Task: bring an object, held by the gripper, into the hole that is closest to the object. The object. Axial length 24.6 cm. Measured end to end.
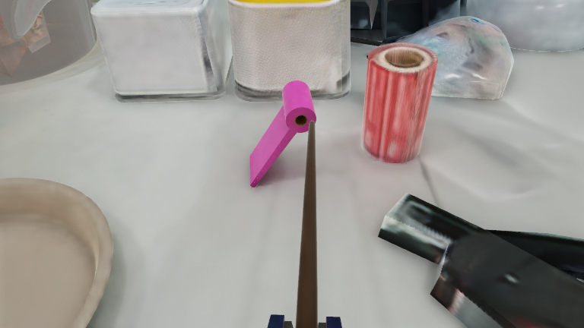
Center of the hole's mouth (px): (301, 120)
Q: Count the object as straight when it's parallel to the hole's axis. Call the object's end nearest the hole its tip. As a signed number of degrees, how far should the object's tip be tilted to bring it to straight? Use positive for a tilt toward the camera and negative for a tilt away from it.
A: +11°
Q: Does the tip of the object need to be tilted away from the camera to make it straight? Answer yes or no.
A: no
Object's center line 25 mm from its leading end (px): (311, 138)
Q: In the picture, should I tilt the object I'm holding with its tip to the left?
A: Yes
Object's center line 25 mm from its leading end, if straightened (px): (316, 144)
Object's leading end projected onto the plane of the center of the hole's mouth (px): (310, 114)
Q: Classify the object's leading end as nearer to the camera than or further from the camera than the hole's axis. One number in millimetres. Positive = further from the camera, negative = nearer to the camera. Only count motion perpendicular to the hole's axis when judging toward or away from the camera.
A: -3.3
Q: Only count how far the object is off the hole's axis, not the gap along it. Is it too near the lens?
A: Yes
